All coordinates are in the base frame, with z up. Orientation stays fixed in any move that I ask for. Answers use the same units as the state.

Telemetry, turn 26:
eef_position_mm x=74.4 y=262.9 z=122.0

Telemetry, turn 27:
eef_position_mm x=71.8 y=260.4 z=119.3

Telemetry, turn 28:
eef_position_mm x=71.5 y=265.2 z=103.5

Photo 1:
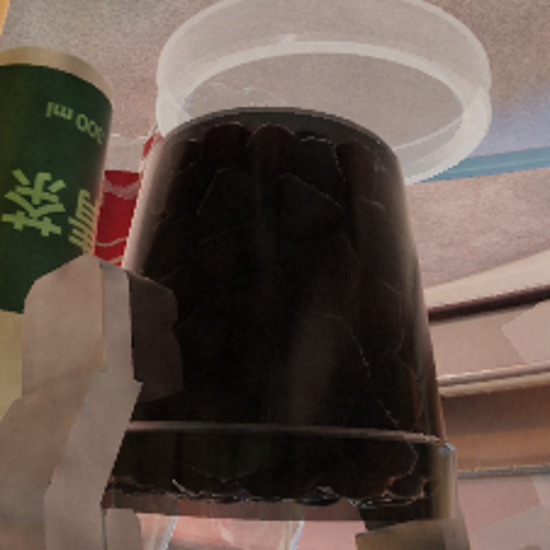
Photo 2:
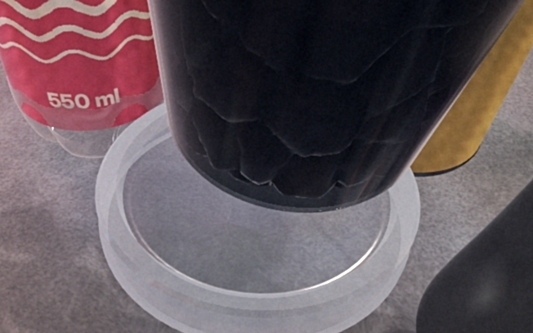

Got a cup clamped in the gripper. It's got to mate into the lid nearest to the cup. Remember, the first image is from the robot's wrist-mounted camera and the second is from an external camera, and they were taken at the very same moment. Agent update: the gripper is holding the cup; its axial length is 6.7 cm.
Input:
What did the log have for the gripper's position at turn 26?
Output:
x=74.4 y=262.9 z=122.0

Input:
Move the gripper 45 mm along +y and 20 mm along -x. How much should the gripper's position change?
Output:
x=-20.0 y=45.0 z=0.0
